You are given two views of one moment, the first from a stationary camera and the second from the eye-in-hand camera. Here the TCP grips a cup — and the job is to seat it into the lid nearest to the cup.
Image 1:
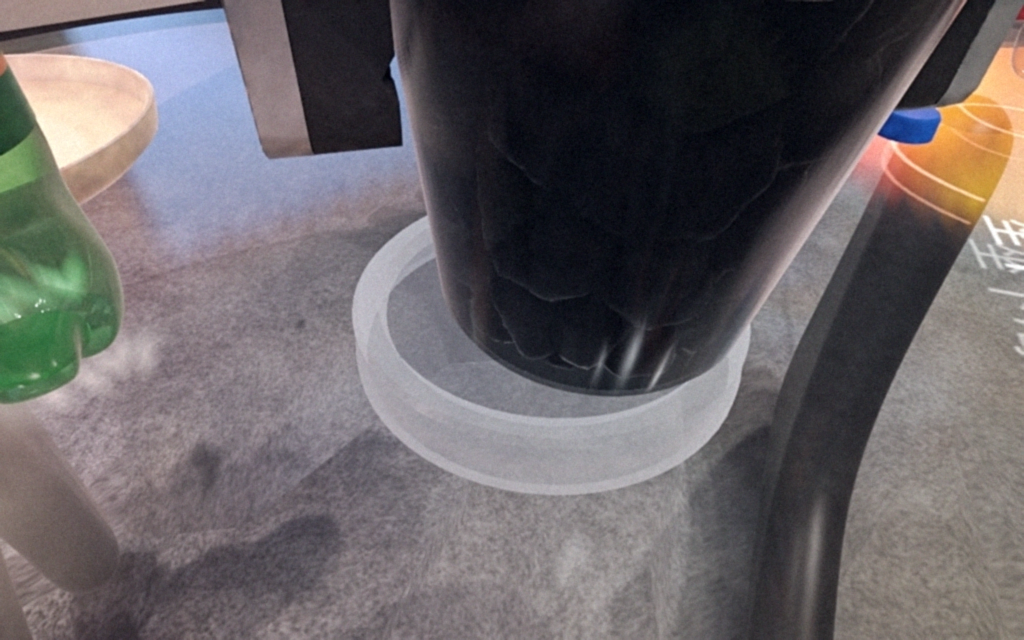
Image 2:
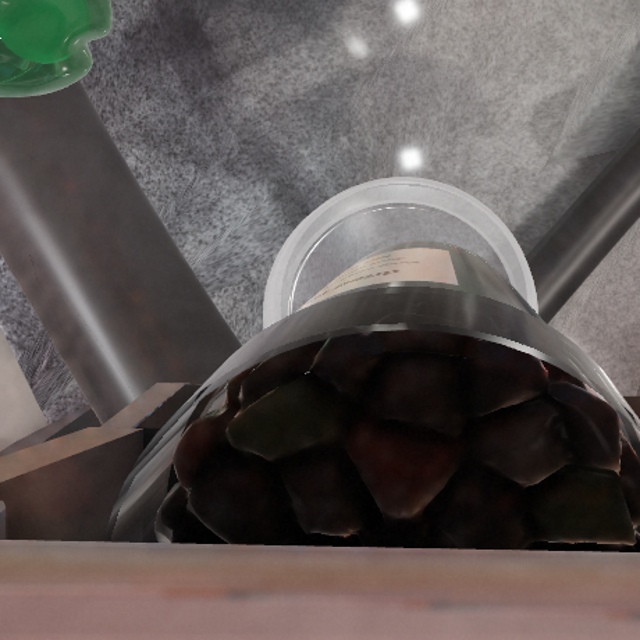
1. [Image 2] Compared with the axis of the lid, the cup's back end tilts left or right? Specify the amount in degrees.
right, 2 deg
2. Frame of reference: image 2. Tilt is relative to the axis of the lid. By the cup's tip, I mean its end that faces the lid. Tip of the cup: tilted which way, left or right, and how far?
2° to the left
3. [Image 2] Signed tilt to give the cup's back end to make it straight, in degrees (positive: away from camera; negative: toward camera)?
-4°
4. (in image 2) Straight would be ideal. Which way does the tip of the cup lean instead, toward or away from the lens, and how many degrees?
Toward the lens, 4°
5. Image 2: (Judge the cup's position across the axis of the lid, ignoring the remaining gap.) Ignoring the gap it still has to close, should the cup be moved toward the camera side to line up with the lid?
Yes
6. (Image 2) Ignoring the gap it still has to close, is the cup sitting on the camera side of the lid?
No
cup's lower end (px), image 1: (590, 281)
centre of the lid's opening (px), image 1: (549, 285)
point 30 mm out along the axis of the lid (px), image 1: (561, 121)
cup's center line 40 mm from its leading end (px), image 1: (637, 38)
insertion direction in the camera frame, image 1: [-0.01, 0.75, 0.66]
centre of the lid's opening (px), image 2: (400, 319)
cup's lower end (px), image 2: (423, 341)
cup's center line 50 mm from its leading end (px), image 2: (413, 494)
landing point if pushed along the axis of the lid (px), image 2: (423, 336)
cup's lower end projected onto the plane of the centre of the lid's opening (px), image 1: (589, 294)
